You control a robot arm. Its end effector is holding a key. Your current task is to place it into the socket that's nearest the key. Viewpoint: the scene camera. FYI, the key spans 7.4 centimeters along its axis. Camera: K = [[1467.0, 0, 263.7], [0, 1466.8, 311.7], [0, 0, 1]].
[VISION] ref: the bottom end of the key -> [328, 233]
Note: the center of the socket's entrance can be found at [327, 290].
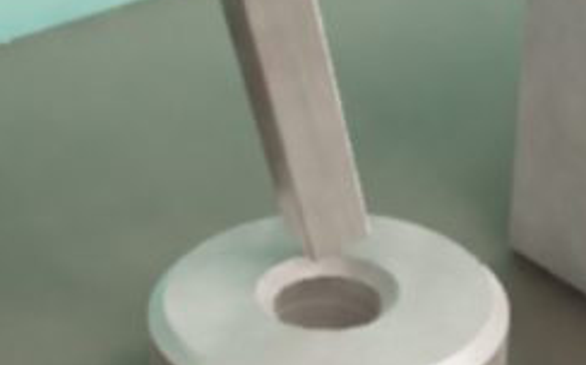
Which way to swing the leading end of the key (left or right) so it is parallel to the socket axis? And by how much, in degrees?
10.3° left
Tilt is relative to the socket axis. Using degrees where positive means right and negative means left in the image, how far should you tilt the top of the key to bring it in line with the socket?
10.3°
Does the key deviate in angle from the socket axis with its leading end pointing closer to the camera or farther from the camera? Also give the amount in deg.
16.3° farther
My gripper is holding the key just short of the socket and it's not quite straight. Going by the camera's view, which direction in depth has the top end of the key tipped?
Toward the camera
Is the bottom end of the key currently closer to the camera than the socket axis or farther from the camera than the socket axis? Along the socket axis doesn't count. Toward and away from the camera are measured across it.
farther
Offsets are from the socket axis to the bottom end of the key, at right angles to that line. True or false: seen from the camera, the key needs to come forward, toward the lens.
True
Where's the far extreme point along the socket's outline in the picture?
[327, 256]
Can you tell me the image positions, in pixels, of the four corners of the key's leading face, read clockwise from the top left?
[285, 229], [342, 200], [372, 237], [314, 267]
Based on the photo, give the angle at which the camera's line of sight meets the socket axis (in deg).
58.3
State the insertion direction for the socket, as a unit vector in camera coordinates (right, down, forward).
[0.02, 0.84, 0.54]
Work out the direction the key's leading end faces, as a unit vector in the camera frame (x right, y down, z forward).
[0.21, 0.65, 0.73]
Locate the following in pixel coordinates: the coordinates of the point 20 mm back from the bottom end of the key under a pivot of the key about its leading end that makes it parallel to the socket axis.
[328, 80]
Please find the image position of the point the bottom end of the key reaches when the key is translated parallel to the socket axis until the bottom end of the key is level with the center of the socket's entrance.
[328, 275]
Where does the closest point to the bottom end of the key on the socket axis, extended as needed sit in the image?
[327, 247]
